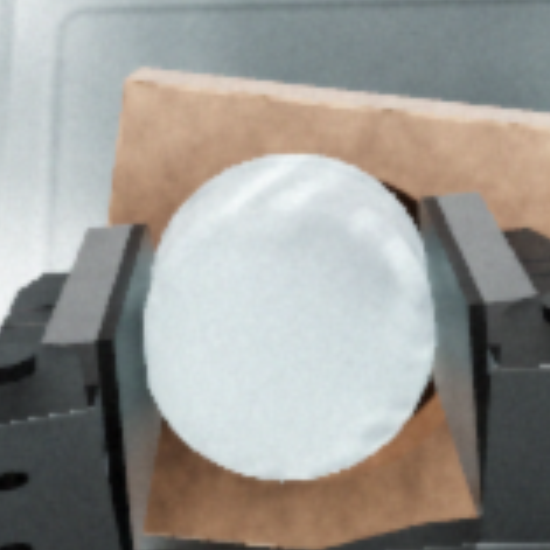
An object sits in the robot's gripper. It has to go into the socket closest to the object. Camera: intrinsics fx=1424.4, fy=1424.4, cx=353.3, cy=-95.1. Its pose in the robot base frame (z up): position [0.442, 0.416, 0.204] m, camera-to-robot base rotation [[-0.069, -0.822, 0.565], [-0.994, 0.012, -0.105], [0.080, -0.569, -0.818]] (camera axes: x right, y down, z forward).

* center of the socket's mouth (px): x=324, y=323
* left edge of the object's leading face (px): x=150, y=289
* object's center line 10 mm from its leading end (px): x=292, y=319
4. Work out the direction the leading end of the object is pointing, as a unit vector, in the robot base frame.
[0.65, -0.03, -0.76]
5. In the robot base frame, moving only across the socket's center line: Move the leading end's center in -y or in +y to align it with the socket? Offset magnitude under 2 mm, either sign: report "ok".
-y
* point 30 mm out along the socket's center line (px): x=332, y=399
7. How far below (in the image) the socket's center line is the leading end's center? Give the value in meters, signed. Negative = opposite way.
-0.0057
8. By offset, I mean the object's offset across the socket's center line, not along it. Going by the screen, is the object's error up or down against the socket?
The error is up on the screen.
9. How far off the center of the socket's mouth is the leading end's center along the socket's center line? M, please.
Unclear from nearly end-on: probably 0.0000 to 0.0130 m. A look from the side would help.
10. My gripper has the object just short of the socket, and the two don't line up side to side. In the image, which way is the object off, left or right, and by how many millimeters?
Left, 4.2 mm
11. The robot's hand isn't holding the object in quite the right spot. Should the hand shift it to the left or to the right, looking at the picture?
It should shift it to the right.
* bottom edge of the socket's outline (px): x=324, y=479
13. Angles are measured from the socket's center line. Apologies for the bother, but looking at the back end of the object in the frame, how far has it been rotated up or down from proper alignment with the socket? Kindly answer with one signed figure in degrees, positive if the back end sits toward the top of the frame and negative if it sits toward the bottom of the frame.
-8°
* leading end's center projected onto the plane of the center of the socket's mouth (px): x=290, y=276
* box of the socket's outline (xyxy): [171, 171, 476, 478]
